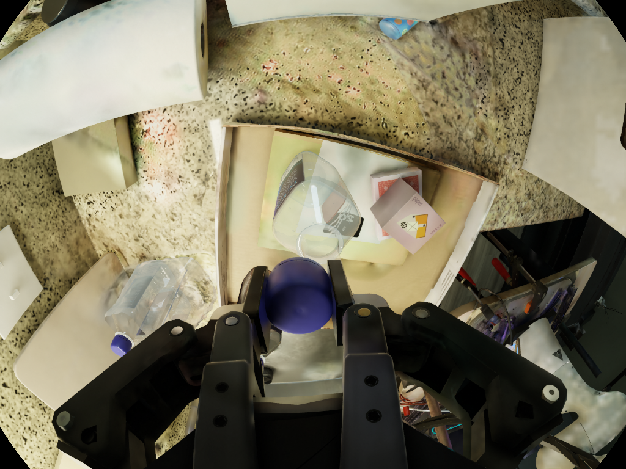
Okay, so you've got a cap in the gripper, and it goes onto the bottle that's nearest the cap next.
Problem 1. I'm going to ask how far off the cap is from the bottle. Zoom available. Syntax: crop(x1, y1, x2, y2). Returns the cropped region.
crop(200, 170, 380, 350)
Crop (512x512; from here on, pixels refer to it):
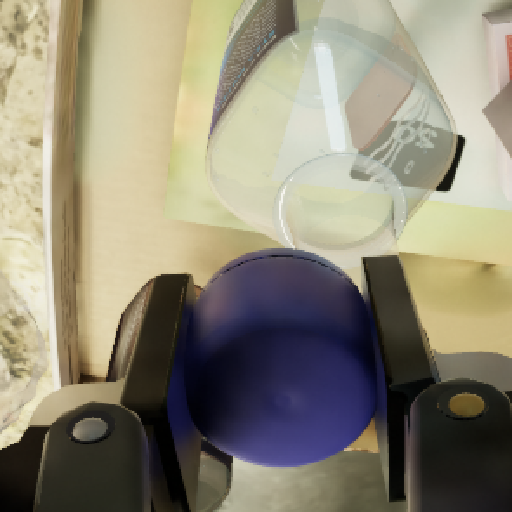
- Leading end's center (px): (280, 322)
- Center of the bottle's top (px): (347, 258)
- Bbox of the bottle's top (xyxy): [296, 216, 397, 298]
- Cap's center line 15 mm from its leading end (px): (281, 373)
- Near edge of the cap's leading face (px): (270, 244)
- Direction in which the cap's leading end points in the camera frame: [-0.06, -0.35, 0.94]
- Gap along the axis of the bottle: 37.4 mm
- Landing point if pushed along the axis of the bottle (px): (278, 206)
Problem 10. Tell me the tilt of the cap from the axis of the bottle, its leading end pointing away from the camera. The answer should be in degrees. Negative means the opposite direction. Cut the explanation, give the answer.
9.6
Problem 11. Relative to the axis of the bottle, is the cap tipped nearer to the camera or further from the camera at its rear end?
Nearer
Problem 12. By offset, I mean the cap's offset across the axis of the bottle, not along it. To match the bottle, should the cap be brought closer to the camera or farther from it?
Farther
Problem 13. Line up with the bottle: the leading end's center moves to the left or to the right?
Right
